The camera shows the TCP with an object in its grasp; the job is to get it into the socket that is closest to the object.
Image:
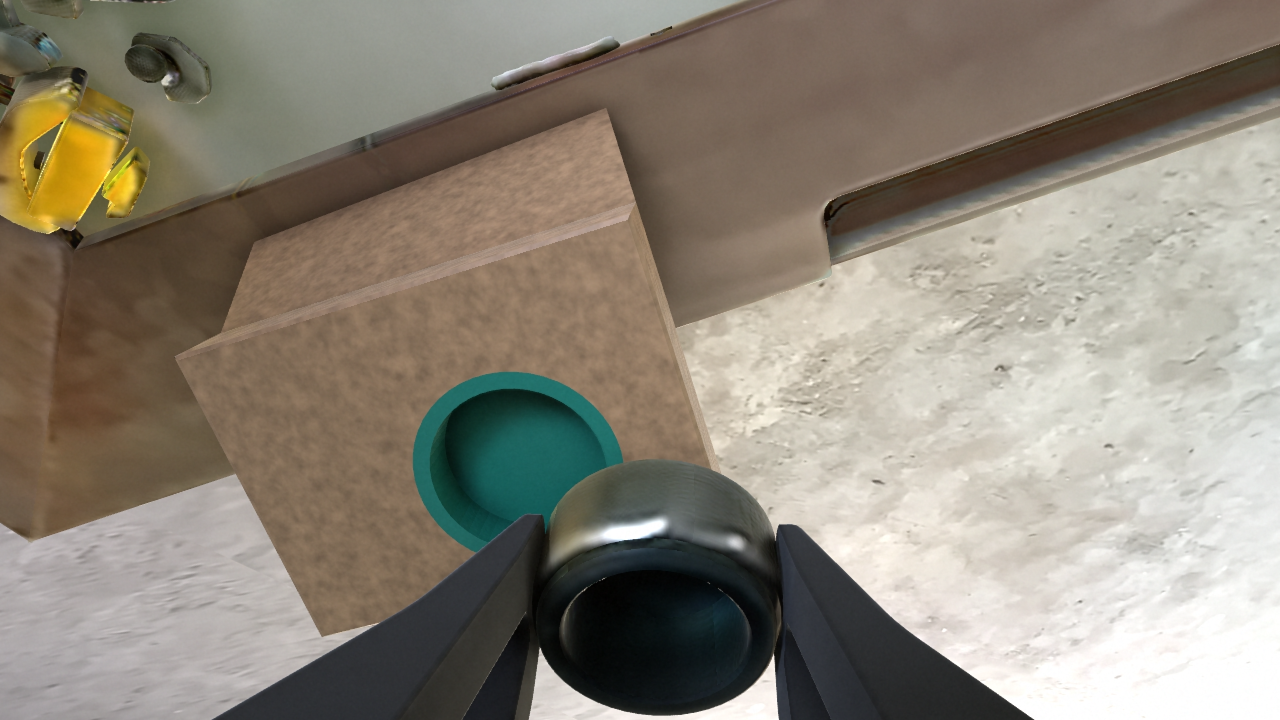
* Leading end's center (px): (659, 547)
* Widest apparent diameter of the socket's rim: 180 px
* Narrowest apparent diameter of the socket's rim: 158 px
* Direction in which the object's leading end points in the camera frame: [0.06, -0.49, 0.87]
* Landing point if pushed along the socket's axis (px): (666, 441)
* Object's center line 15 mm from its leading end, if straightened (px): (656, 608)
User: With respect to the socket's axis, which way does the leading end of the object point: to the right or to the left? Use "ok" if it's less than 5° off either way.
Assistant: ok
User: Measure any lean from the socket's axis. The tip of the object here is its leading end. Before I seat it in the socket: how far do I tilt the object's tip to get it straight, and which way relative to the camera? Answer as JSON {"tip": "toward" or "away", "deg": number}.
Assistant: {"tip": "away", "deg": 10}
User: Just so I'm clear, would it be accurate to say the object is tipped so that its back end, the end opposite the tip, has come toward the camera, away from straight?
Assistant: No
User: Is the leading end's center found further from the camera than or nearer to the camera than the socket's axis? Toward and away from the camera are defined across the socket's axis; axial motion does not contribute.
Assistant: Nearer
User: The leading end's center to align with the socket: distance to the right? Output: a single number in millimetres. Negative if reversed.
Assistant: -28
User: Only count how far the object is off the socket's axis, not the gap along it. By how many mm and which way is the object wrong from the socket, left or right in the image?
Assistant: 28 mm right
